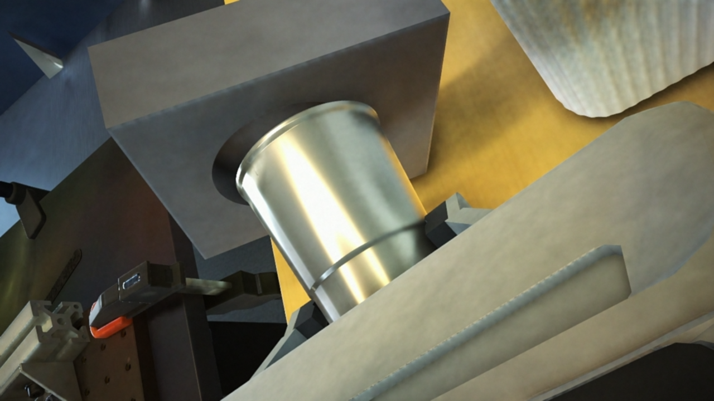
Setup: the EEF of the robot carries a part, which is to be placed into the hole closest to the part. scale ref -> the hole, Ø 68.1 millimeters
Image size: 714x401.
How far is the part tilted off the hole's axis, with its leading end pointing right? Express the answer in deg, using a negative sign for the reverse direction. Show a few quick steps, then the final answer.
Leading end at x=309, y=155
50 mm back along its center line: x=369, y=257
If it were straight, that would be at x=358, y=258
The difference has a component of 10.7 px right
At about 2.72 px/mm, that's 10.7 / 2.72 = 3.9 mm
Its back end leans asin(3.9 / 50) = 4° that way, so its leading end points left
Answer: -4

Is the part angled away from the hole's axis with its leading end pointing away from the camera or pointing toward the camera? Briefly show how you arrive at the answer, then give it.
Leading end at x=309, y=155
50 mm back along its center line: x=369, y=257
If it were straight, that would be at x=358, y=258
The difference has a component of 5.3 px away from the camera
At about 1.02 px/mm, that's 5.3 / 1.02 = 5.2 mm
Its back end leans asin(5.2 / 50) = 6° that way, so its leading end points toward the camera
Answer: toward

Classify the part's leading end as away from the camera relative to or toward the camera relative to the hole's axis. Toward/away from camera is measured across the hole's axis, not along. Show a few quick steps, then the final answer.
Leading end at x=309, y=155, hole at x=289, y=159
Gap along the axis ≈ 11.1 mm
Pushed straight in, it lands at x=300, y=135
Its miss has a component of 17.0 px toward the camera
Scale that way ≈ 1.39 px/mm
Offset = 17.0 / 1.39 = 12.2 mm
Answer: toward

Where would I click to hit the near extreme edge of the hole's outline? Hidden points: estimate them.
x=266, y=112

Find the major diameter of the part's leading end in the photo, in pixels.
159 px

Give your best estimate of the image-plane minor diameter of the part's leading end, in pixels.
77 px

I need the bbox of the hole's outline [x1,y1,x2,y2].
[212, 101, 360, 205]

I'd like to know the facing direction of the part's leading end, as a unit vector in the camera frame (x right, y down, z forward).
[-0.48, -0.80, 0.37]

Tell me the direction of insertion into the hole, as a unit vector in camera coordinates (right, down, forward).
[-0.40, -0.79, 0.47]

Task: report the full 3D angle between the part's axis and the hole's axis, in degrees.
8°
